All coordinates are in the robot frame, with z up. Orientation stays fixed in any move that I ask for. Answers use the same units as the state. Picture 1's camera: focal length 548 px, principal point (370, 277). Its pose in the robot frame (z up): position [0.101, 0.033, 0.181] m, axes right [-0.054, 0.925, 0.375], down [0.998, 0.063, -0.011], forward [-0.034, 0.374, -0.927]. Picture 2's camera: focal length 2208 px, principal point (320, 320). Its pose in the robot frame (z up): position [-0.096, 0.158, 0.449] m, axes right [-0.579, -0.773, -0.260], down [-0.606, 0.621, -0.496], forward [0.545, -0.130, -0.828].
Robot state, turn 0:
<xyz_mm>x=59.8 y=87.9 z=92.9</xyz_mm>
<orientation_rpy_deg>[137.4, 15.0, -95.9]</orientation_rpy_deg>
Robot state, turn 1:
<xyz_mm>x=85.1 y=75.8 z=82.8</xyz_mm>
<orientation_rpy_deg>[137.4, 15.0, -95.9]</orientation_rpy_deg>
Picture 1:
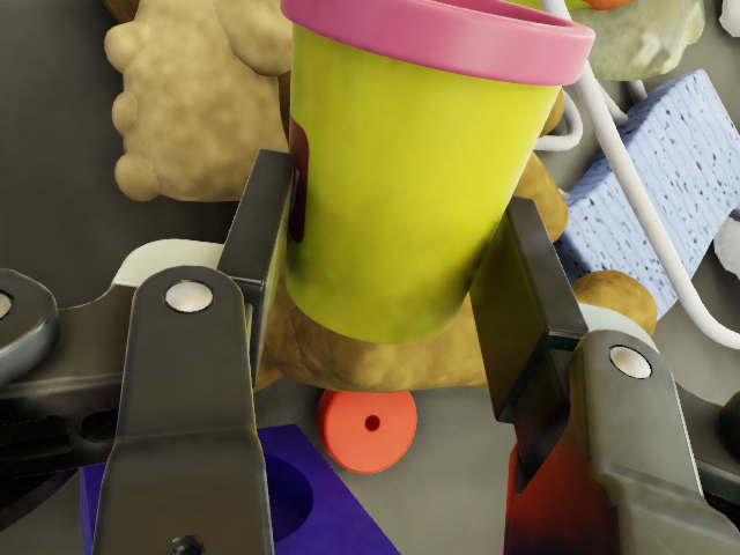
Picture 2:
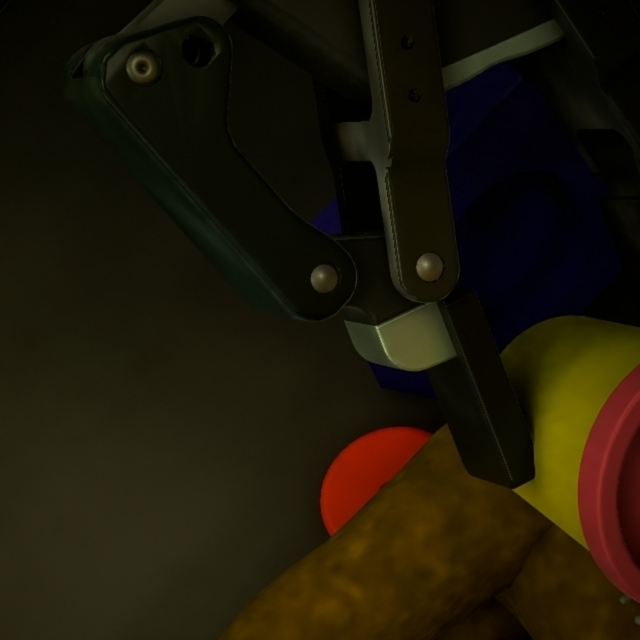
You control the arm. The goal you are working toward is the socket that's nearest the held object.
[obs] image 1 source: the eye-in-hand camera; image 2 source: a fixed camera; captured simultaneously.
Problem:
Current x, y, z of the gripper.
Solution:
x=85.1 y=75.8 z=82.8
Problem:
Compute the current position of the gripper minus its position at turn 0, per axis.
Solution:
x=25.3 y=-12.1 z=-10.1
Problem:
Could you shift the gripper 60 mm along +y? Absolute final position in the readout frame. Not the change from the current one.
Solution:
x=85.1 y=135.8 z=82.8
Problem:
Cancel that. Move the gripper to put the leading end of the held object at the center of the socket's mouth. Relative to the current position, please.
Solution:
x=50.3 y=-23.0 z=-26.8
